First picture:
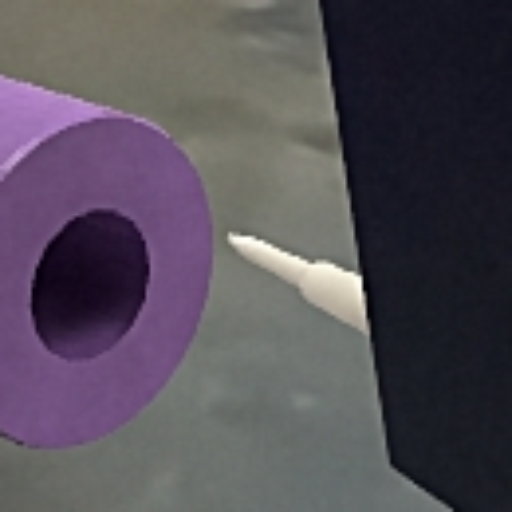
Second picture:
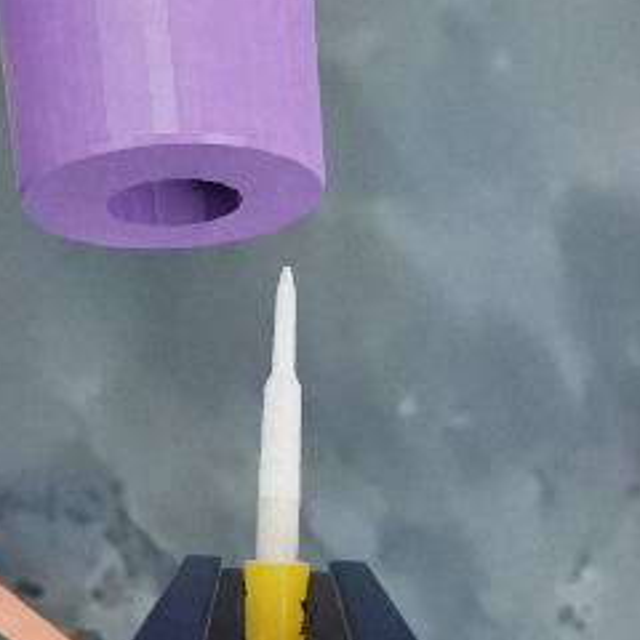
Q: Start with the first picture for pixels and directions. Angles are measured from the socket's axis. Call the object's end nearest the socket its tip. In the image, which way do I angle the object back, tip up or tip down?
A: Tip down
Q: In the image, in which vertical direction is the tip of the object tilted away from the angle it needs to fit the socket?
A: Up
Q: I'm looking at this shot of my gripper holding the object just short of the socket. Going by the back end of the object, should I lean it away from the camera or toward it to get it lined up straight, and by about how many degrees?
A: Away from the camera, 4°
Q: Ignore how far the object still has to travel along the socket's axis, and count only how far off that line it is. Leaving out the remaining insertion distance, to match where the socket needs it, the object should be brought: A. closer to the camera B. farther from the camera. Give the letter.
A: A
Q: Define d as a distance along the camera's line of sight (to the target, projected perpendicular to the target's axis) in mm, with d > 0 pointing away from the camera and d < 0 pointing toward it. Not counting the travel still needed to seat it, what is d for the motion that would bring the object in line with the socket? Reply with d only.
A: -6.2
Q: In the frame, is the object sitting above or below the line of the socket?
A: Above
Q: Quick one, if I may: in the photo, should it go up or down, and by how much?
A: Down, 7.0 mm
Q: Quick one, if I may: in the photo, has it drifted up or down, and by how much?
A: Up, 7.0 mm
